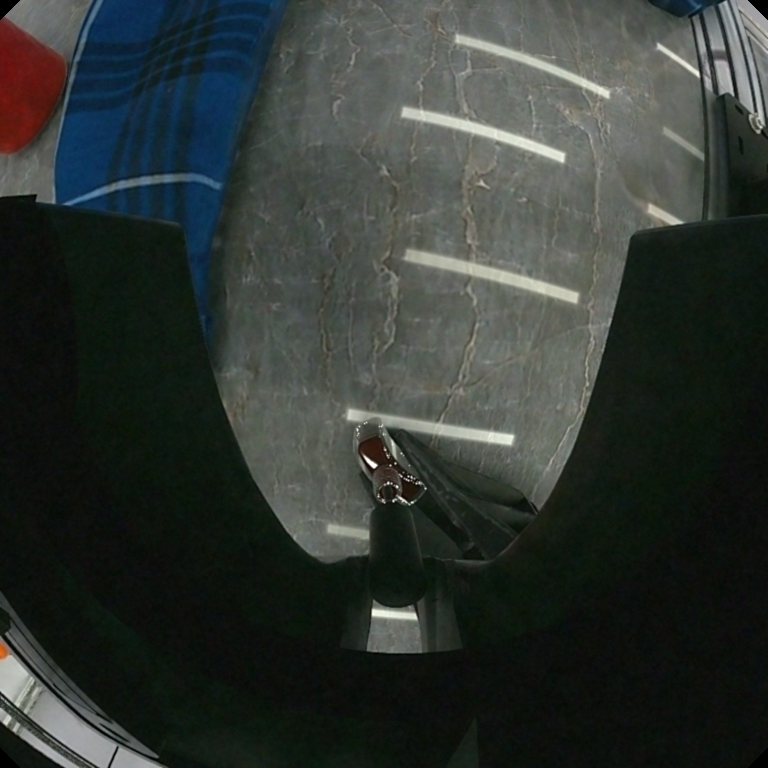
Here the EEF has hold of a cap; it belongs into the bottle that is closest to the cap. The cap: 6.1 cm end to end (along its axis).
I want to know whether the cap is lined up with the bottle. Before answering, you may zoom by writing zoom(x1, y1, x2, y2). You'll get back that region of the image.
zoom(340, 430, 440, 530)
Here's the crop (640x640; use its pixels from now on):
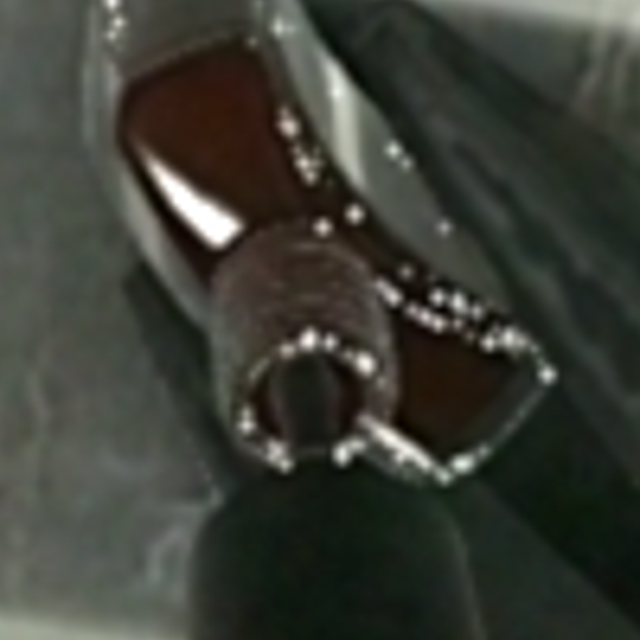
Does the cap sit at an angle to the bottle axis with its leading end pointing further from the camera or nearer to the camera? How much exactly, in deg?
Further, 4 deg
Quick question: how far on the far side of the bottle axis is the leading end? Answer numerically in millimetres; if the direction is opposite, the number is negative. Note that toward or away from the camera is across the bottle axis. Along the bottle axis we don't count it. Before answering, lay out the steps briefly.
Leading end at (302, 374), bottle at (307, 401)
Gap along the axis ≈ 1.9 mm
Pushed straight in, it lands at (301, 359)
Its miss has a component of 42.3 px nearer to the camera
Scale that way ≈ 13.13 px/mm
Offset = 42.3 / 13.13 = 3.2 mm
Answer: -3.2
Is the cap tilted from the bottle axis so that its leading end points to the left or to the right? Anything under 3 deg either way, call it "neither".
neither
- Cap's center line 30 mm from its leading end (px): (328, 627)
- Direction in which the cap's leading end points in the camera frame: [-0.04, -0.18, 0.98]
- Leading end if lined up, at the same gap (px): (307, 416)
